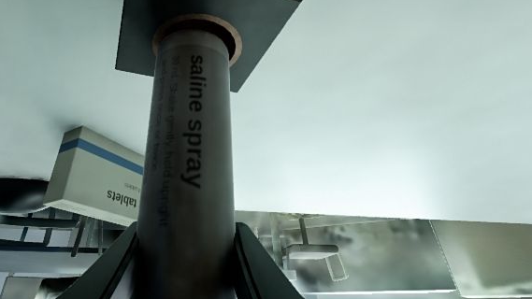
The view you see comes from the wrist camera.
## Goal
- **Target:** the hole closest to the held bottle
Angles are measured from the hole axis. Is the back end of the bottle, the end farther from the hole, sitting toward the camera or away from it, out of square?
Away from it
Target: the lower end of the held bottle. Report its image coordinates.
(193, 50)
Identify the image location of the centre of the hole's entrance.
(197, 48)
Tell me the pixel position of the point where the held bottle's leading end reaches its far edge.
(192, 70)
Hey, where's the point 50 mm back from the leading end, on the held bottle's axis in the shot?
(188, 181)
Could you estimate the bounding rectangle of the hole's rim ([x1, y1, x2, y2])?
[158, 18, 235, 72]
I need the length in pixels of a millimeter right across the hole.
2.6
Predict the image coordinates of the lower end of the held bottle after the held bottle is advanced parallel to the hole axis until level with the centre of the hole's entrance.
(193, 48)
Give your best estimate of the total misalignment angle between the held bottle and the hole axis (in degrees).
5°
